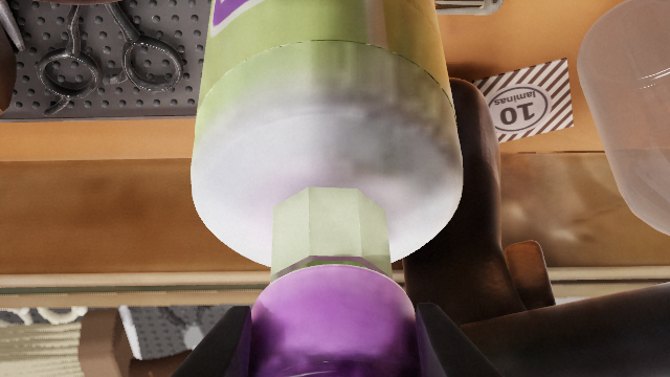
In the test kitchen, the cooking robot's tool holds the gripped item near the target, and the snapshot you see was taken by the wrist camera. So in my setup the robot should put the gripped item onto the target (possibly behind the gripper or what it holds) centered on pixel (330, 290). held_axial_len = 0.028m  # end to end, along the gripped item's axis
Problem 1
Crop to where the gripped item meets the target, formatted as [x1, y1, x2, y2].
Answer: [190, 147, 420, 377]
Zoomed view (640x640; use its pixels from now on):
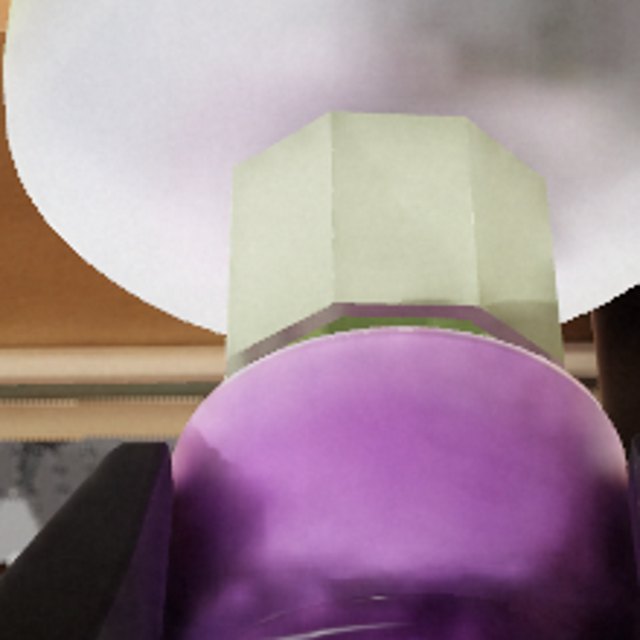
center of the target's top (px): (391, 400)
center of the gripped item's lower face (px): (397, 469)
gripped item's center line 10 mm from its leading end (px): (401, 610)
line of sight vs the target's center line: 57 degrees
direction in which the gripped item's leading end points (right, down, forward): [-0.03, -0.68, 0.74]
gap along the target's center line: 6.0 mm
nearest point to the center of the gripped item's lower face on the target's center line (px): (393, 483)
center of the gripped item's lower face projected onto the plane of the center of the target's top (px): (394, 386)
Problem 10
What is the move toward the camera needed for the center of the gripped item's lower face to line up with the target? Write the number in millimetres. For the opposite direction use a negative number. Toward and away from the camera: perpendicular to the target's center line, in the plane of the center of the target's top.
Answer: -1.6
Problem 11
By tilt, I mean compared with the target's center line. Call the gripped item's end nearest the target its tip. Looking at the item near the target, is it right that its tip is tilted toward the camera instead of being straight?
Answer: No
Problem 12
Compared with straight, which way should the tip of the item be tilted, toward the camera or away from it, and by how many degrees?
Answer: Toward the camera, 7°
